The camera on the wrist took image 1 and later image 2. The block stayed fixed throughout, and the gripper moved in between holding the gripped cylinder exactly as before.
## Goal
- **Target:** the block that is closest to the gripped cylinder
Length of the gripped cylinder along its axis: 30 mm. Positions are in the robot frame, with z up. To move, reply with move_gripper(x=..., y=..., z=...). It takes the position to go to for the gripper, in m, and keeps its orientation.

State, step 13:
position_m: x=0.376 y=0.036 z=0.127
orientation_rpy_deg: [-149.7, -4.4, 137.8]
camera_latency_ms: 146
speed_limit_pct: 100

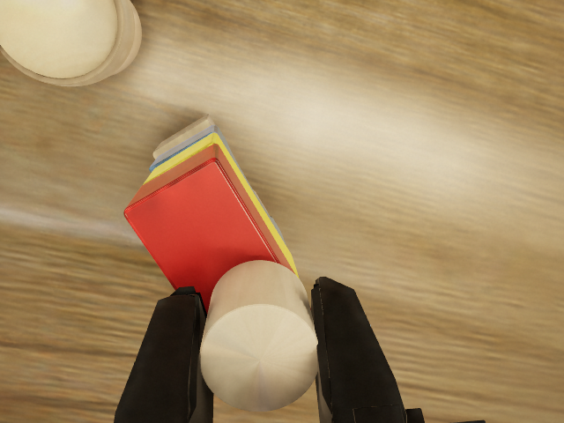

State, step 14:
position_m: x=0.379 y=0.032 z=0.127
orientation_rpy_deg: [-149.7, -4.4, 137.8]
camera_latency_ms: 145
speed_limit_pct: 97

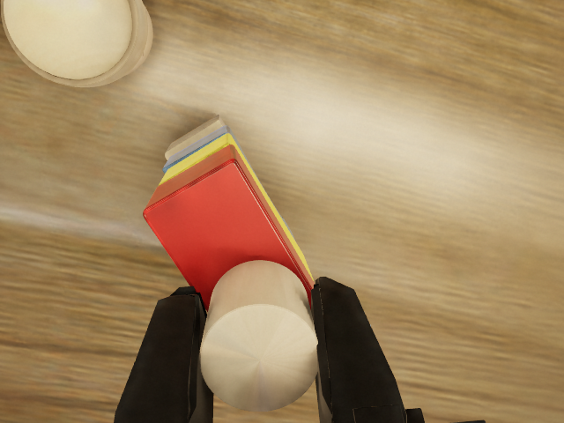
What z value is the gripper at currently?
0.127 m
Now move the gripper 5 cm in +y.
move_gripper(x=0.379, y=0.082, z=0.127)
